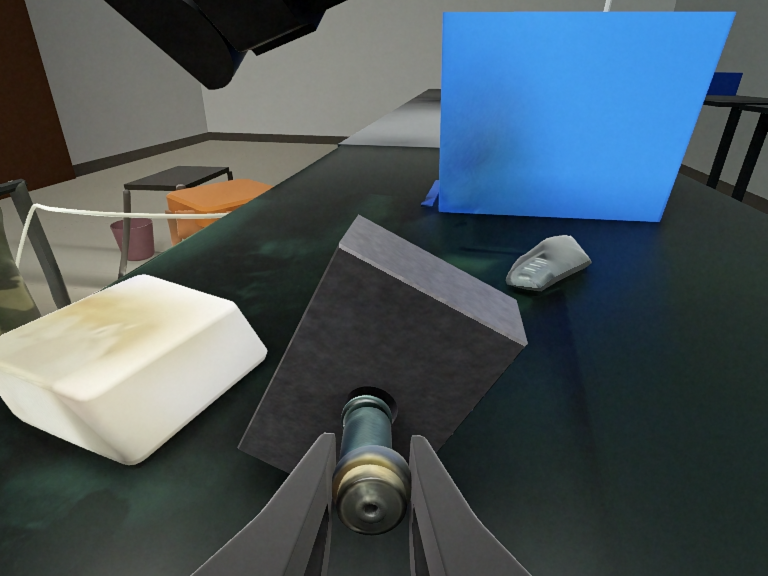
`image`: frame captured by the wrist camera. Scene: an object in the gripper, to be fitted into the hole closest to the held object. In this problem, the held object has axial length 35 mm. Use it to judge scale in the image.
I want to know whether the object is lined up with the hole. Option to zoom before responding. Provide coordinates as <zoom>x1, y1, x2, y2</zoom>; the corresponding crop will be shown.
<zoom>170, 280, 460, 570</zoom>
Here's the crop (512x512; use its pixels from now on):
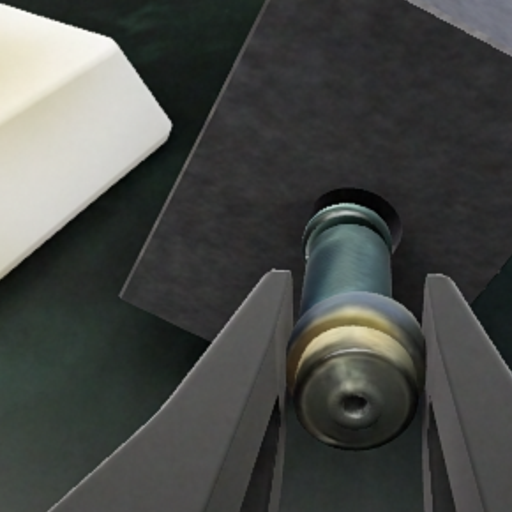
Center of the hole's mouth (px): (355, 226)
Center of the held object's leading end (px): (347, 242)
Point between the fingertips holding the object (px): (358, 308)
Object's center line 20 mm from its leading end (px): (343, 324)
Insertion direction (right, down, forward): [0.15, -0.43, 0.89]
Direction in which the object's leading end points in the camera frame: [-0.01, -0.28, 0.96]
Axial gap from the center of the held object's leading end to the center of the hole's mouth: 7 mm
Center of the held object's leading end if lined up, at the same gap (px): (348, 254)
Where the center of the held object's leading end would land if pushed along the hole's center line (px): (354, 215)

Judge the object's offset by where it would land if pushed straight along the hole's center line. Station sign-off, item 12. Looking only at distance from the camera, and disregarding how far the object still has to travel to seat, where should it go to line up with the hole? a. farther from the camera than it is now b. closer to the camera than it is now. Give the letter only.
a

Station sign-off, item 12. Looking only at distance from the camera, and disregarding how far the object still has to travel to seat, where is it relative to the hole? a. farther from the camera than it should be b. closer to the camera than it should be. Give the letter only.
b

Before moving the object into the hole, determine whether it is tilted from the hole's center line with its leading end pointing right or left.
Left

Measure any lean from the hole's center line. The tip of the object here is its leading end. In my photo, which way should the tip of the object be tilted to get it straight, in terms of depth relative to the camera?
Toward the camera

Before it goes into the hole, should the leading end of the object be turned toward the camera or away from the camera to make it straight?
toward
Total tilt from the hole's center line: 13 degrees
